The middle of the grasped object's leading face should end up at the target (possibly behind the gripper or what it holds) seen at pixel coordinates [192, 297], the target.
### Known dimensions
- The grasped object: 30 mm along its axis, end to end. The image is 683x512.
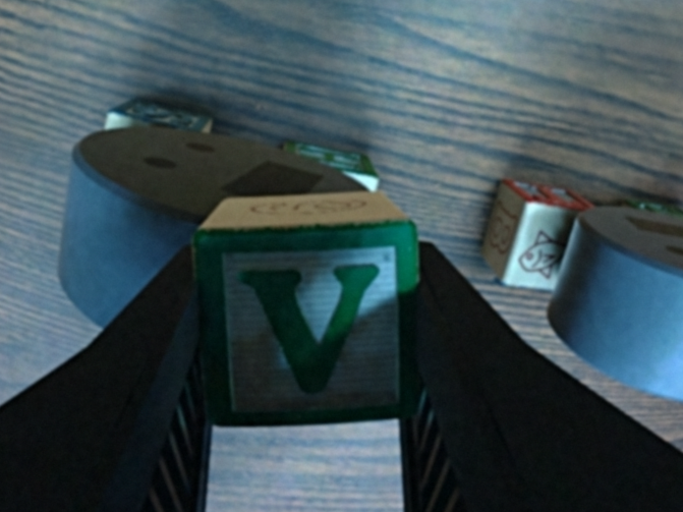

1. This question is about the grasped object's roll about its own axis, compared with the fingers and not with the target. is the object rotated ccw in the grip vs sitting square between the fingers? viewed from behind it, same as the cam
yes
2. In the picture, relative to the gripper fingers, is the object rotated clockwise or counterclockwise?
It's rotated counterclockwise.
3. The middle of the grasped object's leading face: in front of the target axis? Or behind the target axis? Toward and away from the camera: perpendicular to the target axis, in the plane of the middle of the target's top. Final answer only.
in front
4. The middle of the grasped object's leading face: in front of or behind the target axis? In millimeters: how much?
in front, 10.9 mm
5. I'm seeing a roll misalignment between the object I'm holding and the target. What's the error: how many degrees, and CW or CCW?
14.8° CCW
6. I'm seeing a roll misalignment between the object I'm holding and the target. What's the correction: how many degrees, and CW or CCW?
14.8° CW
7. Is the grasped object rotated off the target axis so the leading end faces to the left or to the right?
right
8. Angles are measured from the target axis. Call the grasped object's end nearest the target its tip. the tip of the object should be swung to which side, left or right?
left
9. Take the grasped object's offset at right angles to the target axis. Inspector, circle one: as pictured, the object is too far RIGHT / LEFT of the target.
Right
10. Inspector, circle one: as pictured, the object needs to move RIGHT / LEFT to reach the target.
Left
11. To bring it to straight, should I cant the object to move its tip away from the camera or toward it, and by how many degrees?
Tip toward the camera, 8.8°
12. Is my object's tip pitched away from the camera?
Yes.
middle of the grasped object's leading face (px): (306, 274)
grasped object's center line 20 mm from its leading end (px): (308, 309)
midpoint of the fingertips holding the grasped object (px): (307, 274)
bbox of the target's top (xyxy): [138, 210, 253, 374]
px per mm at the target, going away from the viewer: 4.6
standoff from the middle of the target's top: 4.1 mm
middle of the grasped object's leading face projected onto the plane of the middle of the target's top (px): (306, 266)
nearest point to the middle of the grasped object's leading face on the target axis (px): (189, 307)
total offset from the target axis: 22.5 mm
